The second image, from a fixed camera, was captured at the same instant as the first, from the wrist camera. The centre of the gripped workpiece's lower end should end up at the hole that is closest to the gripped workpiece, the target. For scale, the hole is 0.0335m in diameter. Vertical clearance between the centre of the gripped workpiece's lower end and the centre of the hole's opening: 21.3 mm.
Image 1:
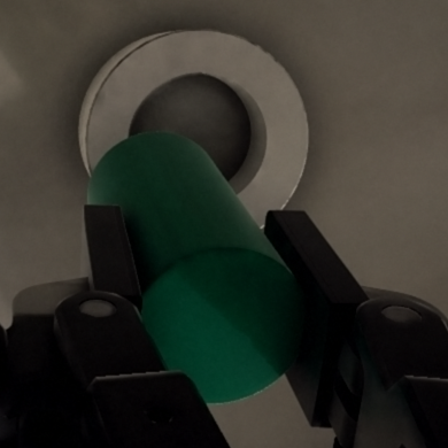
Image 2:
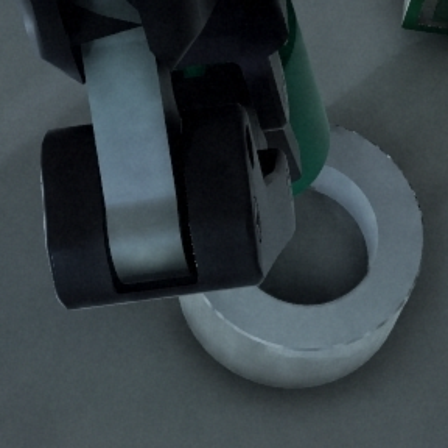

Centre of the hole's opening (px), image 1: (197, 141)
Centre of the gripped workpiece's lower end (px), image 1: (152, 192)
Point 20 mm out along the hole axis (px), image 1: (213, 149)
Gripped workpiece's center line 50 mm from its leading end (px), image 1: (200, 302)
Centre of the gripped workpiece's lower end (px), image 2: (262, 140)
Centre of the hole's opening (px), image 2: (303, 232)
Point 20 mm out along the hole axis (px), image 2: (313, 199)
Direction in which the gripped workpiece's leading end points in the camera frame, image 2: [0.15, 0.20, 0.97]
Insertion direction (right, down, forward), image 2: [-0.08, 0.26, 0.96]
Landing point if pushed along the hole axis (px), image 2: (255, 178)
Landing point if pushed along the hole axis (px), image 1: (141, 179)

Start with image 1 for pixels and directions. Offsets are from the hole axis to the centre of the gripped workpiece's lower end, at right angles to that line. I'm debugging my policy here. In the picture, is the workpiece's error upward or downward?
Downward

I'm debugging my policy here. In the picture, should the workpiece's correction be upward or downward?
Upward

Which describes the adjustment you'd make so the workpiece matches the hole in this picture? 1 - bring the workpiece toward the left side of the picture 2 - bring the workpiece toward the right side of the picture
2

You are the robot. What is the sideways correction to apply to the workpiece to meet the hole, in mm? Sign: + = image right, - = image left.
+13.4 mm

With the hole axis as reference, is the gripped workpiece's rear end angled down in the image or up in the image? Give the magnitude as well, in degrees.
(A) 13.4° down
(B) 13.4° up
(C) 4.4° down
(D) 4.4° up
A

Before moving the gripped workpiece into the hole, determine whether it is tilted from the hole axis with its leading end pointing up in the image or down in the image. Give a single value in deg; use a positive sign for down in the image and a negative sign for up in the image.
-13.4

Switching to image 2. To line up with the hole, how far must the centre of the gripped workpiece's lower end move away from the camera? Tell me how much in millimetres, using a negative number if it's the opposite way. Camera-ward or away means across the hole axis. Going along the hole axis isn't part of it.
-9.6

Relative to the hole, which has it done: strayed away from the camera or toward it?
away
